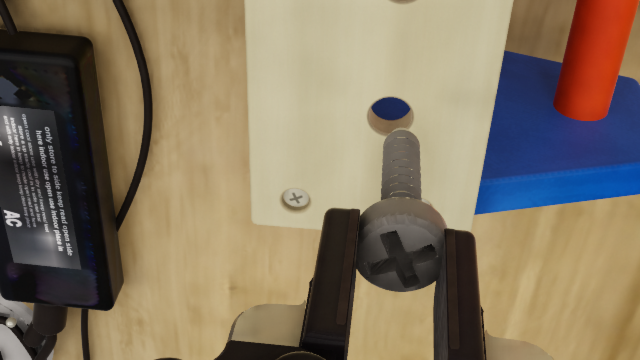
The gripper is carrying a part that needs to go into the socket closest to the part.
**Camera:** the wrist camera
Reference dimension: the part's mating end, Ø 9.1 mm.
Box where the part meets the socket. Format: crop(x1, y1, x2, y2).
crop(310, 0, 550, 240)
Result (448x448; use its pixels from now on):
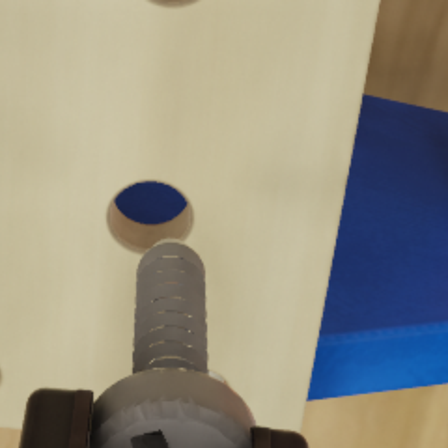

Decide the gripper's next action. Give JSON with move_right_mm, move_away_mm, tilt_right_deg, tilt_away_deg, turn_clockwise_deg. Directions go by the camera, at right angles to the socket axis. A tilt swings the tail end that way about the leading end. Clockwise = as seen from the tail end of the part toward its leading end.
{"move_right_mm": -3.1, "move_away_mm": 6.5, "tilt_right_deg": 0, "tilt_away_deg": 3, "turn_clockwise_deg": 0}
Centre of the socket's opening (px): (149,218)
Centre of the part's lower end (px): (170,256)
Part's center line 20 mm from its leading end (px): (170,334)
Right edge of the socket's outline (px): (190,219)
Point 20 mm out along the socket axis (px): (146,291)
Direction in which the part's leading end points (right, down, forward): [0.09, -0.54, 0.84]
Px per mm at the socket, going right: 6.7
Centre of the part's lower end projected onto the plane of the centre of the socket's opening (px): (172,181)
